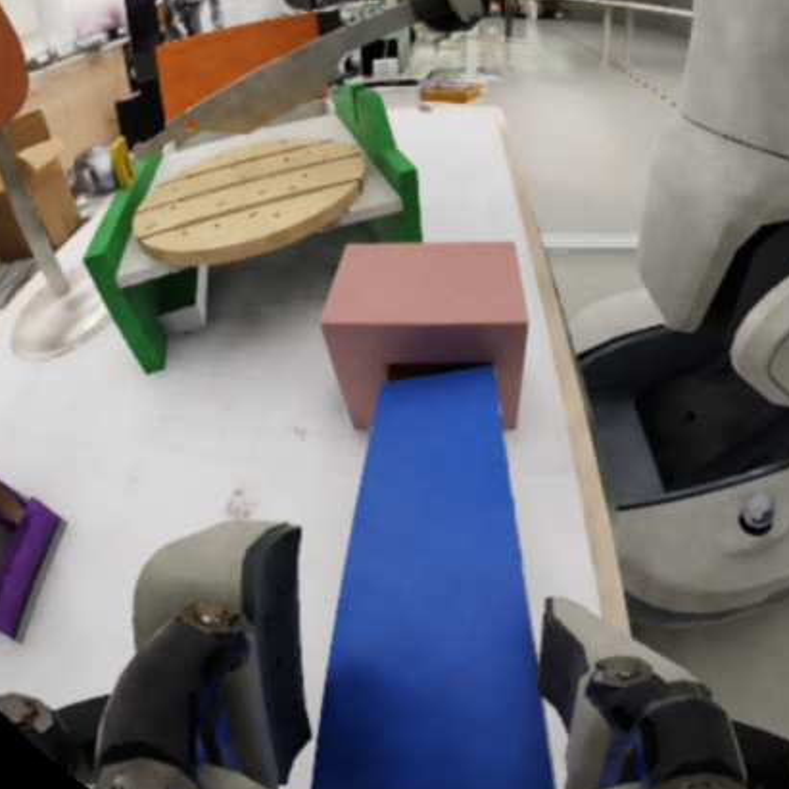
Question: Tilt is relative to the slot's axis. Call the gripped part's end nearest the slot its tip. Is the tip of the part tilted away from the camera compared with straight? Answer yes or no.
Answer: yes
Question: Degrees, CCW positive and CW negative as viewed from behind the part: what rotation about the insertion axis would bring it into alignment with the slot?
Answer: -10°
